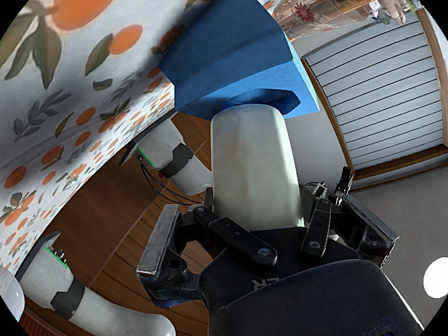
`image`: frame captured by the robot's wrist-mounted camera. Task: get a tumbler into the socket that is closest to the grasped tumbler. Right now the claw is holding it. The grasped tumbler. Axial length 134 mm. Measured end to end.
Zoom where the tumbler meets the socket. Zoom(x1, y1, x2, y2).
zoom(160, 20, 390, 250)
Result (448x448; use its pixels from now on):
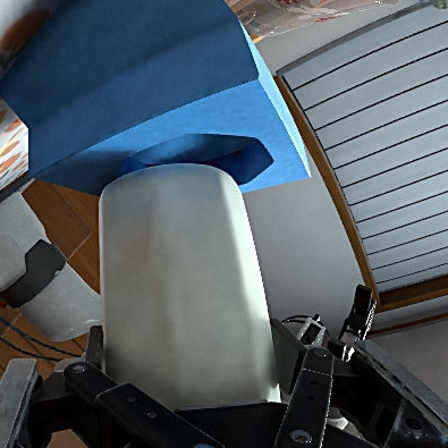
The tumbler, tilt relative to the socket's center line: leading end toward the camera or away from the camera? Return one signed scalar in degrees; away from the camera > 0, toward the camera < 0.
0
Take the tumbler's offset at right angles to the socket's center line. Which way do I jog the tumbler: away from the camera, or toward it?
toward
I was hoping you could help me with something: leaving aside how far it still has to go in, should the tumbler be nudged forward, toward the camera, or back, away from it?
forward
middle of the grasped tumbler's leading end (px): [166, 189]
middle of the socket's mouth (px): [195, 171]
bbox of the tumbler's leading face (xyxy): [101, 161, 232, 208]
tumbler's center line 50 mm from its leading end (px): [180, 291]
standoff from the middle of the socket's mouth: 3 mm
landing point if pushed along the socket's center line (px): [166, 184]
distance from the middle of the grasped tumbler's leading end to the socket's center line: 19 mm
